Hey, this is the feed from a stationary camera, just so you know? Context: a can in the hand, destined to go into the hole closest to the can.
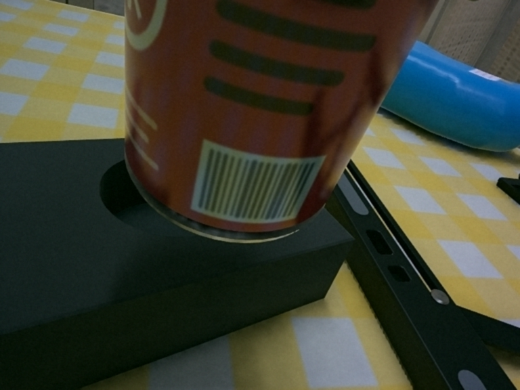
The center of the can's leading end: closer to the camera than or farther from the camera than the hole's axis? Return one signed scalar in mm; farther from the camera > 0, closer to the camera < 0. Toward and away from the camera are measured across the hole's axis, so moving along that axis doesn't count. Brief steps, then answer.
Lower end at [231, 162], hole at [173, 189]
Gap along the axis ≈ 37.8 mm
Pushed straight in, it lands at [206, 266]
Its miss has a component of 69.5 px closer to the camera
Scale that way ≈ 1.91 px/mm
Offset = 69.5 / 1.91 = 36.4 mm
Answer: -36.4
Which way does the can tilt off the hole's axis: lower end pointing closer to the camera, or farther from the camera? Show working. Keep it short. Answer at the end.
If it were straight, the can would be seen about 60° from end-on
It's seen about 49° from end-on
Its upper end leans 60 - 49 = 11° closer to the camera, so its lower end points farther from the camera
Answer: Farther
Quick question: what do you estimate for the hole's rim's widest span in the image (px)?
142 px
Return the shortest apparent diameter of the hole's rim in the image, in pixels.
81 px
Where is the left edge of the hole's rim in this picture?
[102, 176]
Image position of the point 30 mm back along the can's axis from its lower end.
[261, 50]
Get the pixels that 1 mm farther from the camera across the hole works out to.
1.6
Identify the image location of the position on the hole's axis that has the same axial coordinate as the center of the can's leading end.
[187, 95]
